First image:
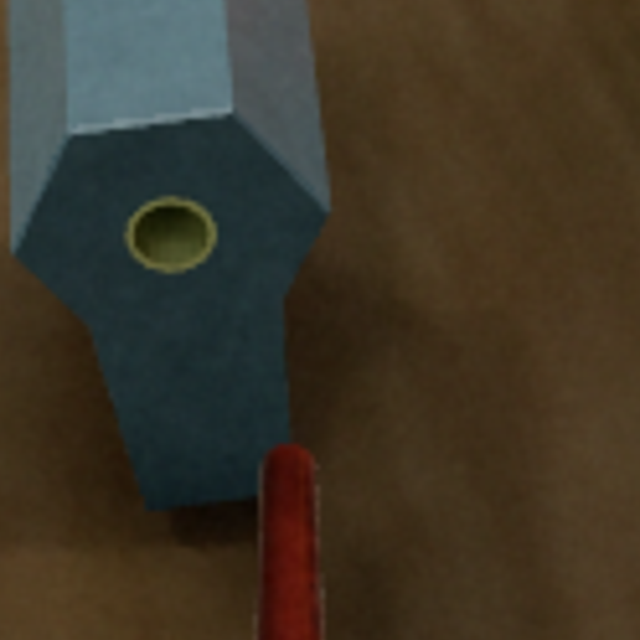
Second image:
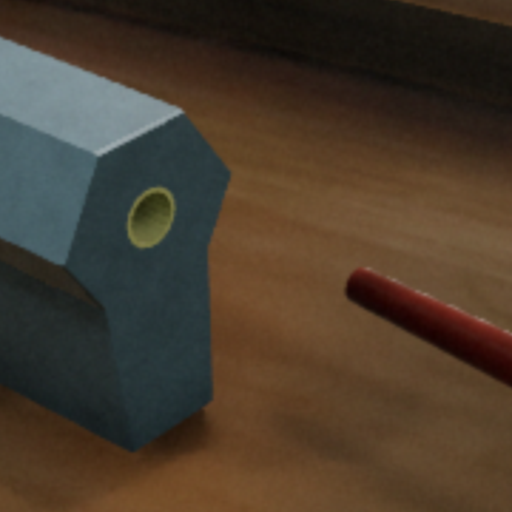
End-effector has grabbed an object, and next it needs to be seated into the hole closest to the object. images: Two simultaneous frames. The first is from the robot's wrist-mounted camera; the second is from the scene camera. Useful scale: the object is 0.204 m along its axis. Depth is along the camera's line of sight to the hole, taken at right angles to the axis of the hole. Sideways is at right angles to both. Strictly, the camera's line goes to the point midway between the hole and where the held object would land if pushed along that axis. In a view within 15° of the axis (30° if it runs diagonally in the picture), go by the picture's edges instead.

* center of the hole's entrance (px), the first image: (171,235)
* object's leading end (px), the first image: (288,456)
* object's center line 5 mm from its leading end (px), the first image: (288,510)
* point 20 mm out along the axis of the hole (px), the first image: (183,432)
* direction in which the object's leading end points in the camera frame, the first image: [-0.01, -0.70, 0.71]
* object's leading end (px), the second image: (352,281)
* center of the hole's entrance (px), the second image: (151,217)
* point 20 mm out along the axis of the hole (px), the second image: (301,283)
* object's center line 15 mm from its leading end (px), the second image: (466,339)
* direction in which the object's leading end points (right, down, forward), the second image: [-0.78, -0.28, 0.56]
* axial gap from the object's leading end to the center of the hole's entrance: 20 mm
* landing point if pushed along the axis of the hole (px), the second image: (201,216)
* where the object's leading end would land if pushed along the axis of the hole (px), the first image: (268,256)

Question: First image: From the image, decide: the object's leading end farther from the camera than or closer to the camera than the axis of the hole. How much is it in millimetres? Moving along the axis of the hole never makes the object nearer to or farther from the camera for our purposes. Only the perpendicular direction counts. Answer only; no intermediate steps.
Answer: farther, 3 mm

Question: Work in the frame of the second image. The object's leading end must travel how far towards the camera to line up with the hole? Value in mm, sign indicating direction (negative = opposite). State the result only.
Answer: 7

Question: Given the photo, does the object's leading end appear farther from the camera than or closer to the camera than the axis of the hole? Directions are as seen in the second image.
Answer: farther
